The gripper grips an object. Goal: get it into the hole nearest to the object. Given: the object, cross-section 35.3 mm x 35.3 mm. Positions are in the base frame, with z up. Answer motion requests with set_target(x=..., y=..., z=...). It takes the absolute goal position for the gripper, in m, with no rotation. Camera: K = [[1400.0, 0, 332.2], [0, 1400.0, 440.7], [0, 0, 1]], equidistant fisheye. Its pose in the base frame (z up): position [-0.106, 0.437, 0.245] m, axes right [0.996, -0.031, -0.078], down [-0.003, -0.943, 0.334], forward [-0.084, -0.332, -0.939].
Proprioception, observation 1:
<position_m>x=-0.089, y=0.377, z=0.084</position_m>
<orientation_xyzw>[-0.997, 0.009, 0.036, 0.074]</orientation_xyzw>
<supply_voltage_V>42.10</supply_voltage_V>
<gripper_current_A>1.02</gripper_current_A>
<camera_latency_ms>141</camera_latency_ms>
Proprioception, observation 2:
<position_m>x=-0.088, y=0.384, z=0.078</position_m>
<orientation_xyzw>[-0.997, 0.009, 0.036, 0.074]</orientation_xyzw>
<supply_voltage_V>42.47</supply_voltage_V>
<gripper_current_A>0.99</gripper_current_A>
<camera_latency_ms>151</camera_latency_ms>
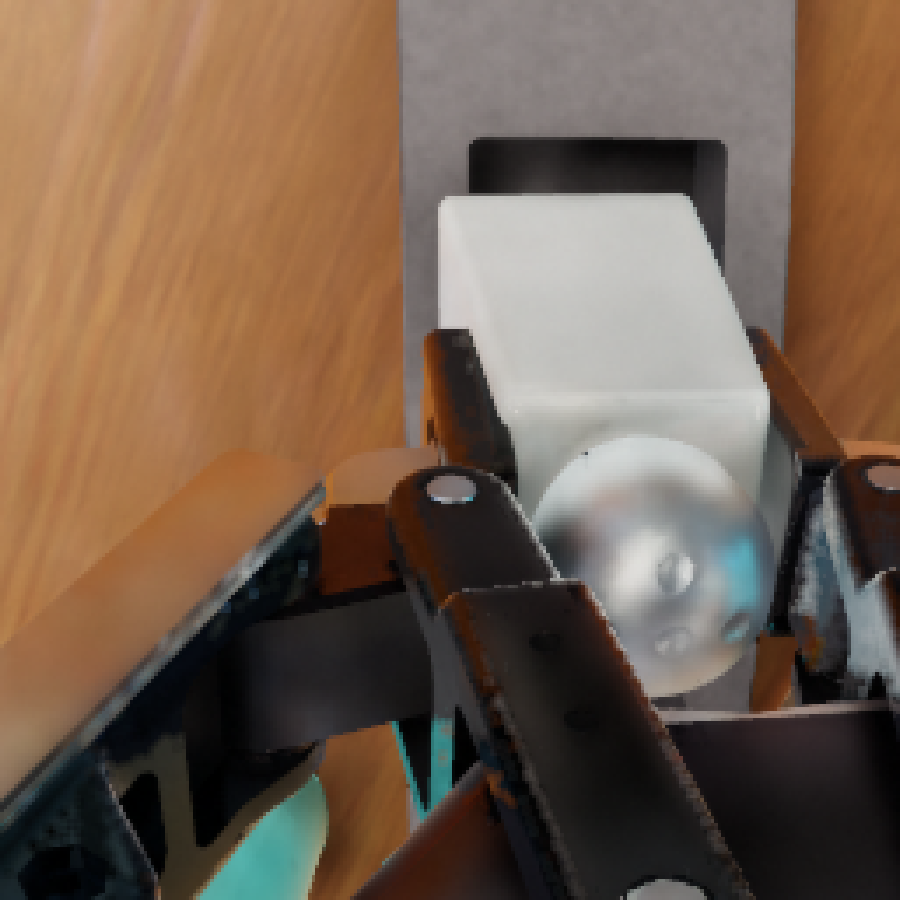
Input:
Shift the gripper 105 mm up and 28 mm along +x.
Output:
set_target(x=-0.060, y=0.384, z=0.183)

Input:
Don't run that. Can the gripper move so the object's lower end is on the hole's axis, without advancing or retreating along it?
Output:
set_target(x=-0.083, y=0.389, z=0.078)
